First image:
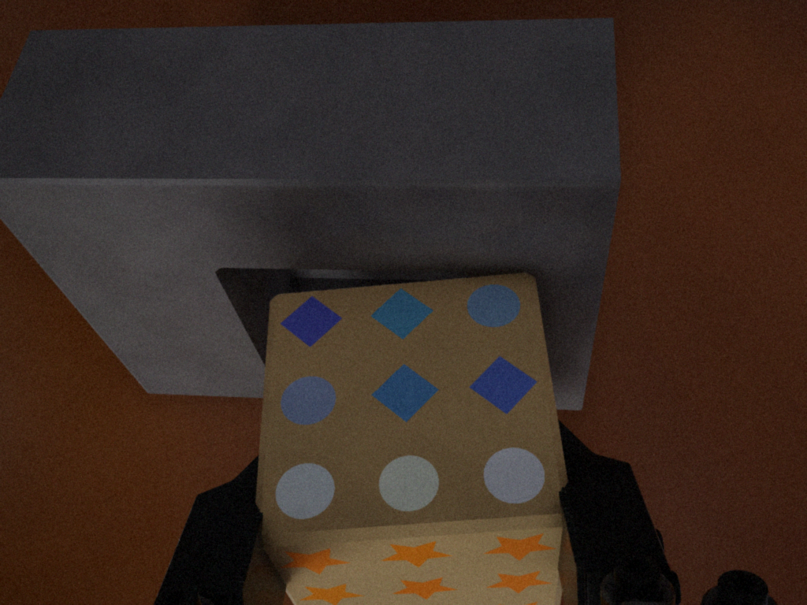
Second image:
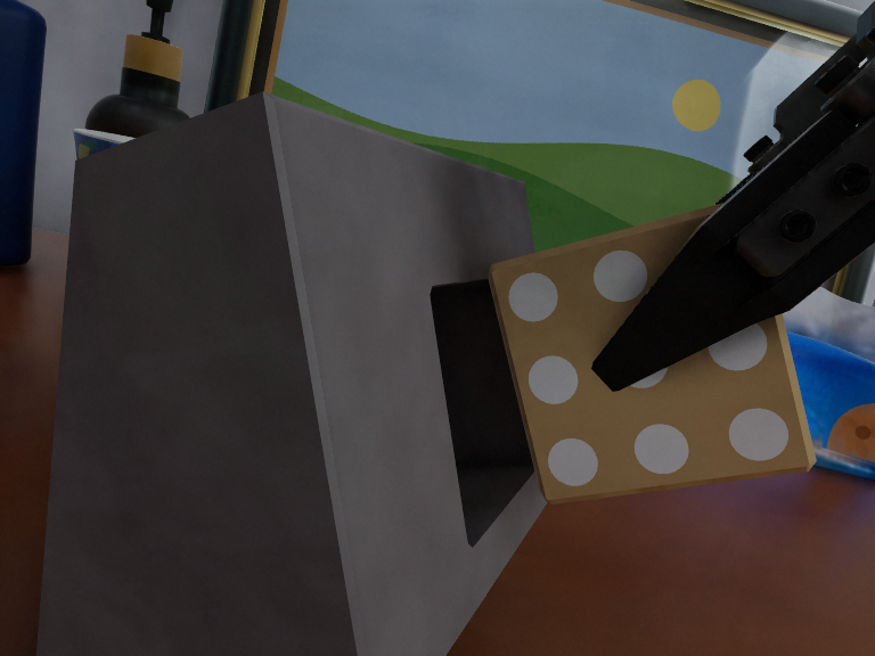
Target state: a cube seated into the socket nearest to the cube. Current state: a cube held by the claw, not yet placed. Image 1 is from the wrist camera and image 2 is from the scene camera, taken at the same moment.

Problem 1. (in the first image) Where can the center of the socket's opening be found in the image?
(358, 333)

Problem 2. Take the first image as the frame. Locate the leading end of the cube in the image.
(412, 350)

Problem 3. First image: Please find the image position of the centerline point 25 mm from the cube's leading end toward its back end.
(417, 451)

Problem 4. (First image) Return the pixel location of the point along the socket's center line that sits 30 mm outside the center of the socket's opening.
(342, 456)

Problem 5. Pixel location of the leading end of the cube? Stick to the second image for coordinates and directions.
(530, 368)

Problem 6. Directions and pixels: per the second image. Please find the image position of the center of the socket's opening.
(494, 391)

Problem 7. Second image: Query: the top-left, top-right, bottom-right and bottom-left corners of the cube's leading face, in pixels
(482, 266), (523, 267), (564, 440), (540, 507)

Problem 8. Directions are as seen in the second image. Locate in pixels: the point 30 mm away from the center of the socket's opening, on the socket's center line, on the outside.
(624, 382)

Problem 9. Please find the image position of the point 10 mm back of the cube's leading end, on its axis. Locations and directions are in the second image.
(569, 360)

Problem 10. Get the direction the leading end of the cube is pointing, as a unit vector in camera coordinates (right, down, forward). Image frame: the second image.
[-0.92, 0.22, 0.31]

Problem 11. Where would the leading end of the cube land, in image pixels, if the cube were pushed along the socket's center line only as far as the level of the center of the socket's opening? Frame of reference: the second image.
(510, 370)

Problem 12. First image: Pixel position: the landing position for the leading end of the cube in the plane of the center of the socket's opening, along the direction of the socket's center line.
(414, 329)

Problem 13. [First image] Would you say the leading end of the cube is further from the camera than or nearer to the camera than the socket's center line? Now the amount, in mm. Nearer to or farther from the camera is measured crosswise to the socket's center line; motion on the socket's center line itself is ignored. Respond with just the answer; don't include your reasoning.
5.0 mm nearer

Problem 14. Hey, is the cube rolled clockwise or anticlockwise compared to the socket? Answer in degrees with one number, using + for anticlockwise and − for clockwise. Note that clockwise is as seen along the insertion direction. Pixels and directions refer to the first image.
-0.4

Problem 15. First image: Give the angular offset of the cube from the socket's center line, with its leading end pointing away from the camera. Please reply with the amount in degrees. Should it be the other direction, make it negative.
+6.8

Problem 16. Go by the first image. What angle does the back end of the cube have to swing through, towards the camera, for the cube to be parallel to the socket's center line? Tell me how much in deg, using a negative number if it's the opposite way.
-6.8

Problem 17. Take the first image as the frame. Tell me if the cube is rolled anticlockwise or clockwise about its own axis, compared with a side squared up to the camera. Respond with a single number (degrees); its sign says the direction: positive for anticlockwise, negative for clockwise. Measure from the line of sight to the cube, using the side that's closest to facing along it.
+3.6

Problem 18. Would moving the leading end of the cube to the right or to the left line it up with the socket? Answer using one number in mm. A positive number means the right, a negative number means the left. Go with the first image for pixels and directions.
-12.6

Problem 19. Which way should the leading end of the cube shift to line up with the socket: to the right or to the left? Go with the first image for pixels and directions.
left
